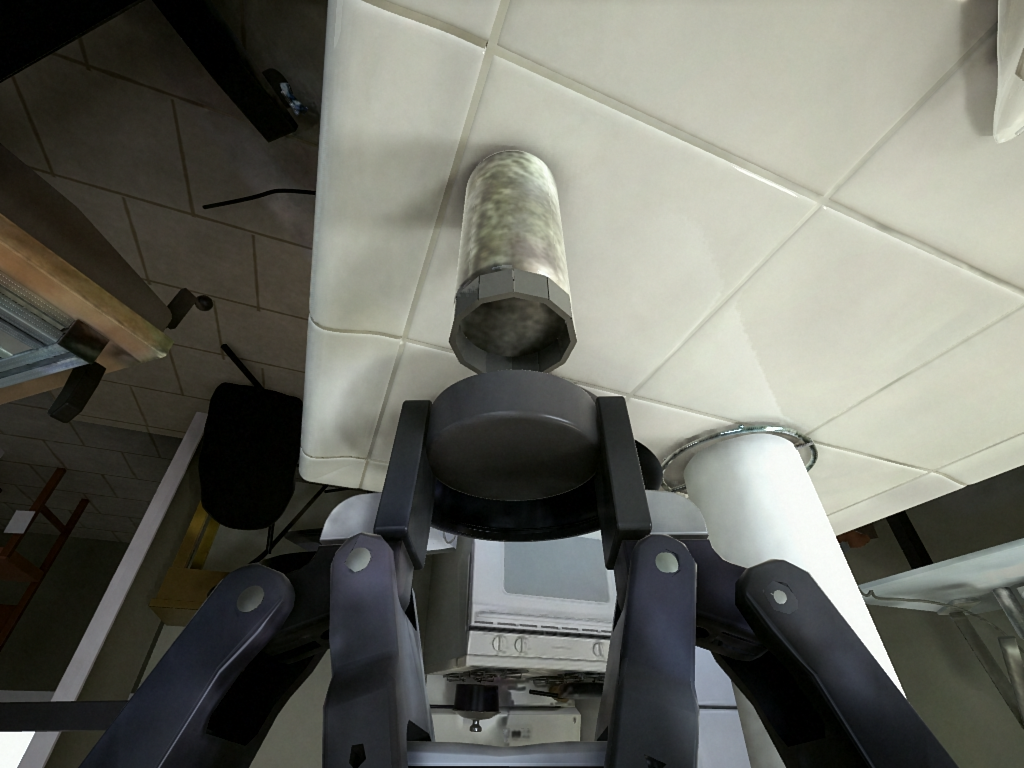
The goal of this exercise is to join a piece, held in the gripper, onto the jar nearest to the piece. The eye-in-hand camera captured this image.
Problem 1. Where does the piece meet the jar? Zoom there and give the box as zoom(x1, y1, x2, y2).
zoom(380, 210, 670, 500)
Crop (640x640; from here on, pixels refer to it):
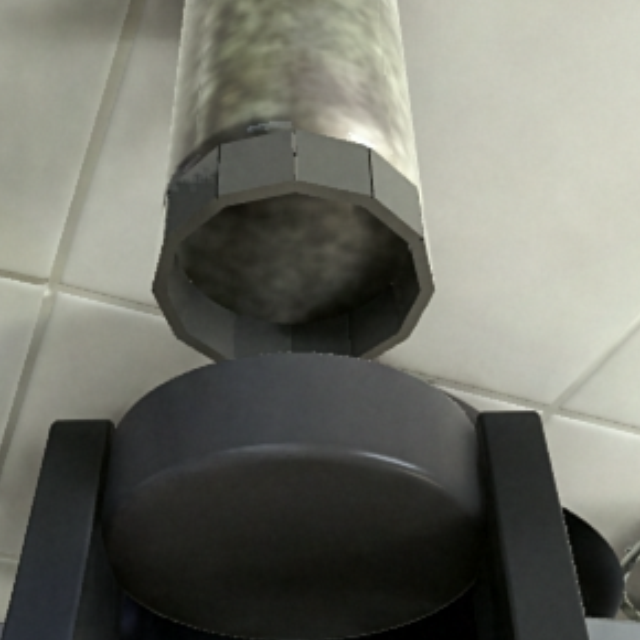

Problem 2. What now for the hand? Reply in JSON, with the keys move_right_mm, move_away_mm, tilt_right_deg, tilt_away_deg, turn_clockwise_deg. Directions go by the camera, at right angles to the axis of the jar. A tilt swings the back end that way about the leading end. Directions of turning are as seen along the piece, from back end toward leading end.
{"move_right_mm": -0.1, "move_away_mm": -0.1, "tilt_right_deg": 0, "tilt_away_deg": 0, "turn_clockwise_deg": 0}

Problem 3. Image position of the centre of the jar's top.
(293, 291)

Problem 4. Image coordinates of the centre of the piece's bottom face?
(295, 468)

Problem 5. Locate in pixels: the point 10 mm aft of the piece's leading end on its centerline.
(295, 540)

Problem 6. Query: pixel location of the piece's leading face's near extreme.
(294, 349)

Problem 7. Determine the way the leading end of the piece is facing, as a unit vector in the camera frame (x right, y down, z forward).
[0.00, -0.79, 0.61]

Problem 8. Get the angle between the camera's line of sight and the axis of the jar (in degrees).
47 deg

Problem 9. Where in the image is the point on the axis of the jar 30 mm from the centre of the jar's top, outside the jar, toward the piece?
(294, 471)

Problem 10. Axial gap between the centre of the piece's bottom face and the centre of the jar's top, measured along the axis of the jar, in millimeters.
29 mm

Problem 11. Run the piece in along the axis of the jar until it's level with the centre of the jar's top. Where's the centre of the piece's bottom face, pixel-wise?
(293, 292)

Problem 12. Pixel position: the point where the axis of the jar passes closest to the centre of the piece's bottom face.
(294, 467)

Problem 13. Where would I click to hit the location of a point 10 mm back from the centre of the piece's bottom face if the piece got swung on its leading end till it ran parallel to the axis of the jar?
(295, 540)
